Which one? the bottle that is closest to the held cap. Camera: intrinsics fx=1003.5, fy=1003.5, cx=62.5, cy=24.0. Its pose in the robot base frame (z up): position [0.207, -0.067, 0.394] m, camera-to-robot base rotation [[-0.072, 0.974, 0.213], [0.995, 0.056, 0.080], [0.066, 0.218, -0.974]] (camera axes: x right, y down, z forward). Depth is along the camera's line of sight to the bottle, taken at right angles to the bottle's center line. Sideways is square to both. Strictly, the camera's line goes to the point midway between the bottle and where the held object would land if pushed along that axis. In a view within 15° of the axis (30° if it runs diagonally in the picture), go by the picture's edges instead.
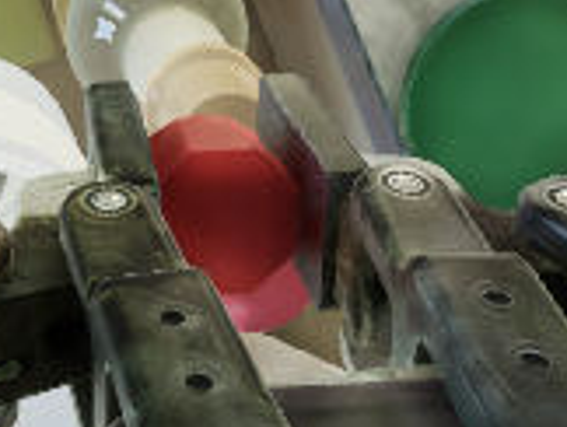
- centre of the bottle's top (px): [227, 138]
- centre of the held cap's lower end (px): [201, 185]
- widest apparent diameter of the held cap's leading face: 148 px
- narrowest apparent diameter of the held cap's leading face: 137 px
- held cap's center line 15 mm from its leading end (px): [222, 225]
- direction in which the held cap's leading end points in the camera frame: [-0.06, -0.23, 0.97]
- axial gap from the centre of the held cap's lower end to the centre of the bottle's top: 29 mm
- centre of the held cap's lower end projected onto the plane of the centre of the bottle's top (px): [171, 128]
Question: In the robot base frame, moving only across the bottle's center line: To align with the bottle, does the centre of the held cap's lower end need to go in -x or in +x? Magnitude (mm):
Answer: +x, 1 mm
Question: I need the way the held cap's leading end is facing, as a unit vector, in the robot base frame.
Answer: [-0.01, 0.00, -1.00]
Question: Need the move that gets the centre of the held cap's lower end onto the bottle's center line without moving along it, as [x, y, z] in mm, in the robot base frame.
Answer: [1.4, 10.9, 0.0]
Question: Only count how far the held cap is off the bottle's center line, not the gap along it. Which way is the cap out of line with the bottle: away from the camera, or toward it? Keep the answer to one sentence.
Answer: It is out of line toward the camera.
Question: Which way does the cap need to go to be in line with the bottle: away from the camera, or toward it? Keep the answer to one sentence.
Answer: It needs to go away from the camera.
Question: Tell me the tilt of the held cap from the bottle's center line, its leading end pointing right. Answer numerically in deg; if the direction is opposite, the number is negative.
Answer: 1
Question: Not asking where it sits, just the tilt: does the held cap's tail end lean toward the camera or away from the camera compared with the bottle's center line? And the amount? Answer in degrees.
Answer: away, 1°
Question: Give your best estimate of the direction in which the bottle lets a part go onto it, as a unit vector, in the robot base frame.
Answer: [0.00, 0.00, -1.00]
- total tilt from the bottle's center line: 1°
